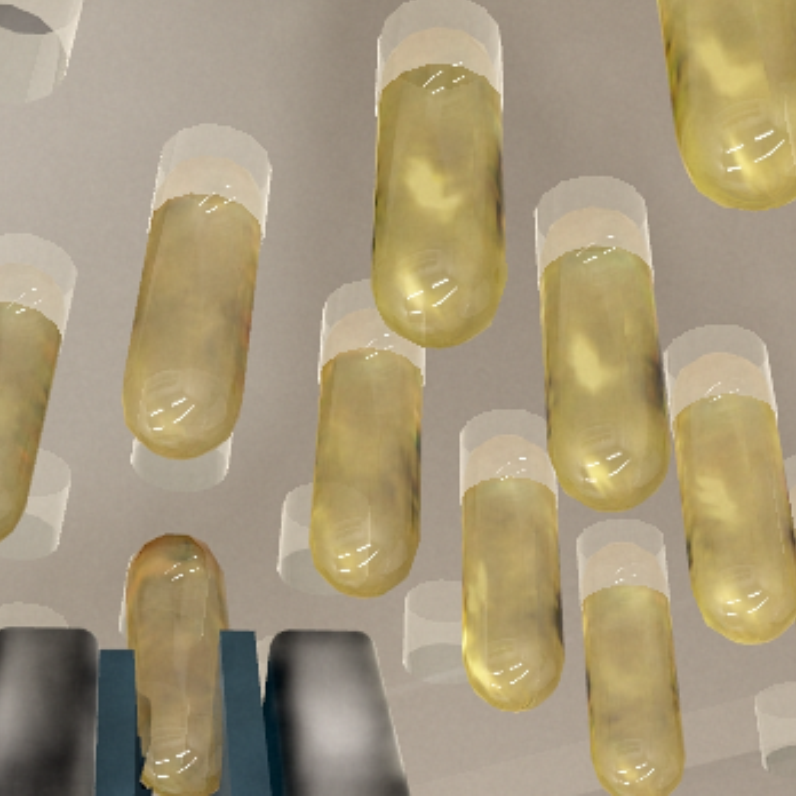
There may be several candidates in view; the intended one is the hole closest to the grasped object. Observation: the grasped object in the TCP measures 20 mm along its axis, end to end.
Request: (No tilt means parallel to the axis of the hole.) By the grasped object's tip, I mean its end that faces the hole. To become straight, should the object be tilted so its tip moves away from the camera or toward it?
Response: It should be tilted so its tip moves toward the camera.
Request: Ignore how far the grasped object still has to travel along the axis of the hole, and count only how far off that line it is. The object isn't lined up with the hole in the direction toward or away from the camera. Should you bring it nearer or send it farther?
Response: Nearer
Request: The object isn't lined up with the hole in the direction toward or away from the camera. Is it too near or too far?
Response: Too far
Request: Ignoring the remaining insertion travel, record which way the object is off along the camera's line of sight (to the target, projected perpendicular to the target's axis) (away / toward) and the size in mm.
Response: Away, 2.0 mm
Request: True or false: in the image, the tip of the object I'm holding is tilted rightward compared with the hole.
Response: False
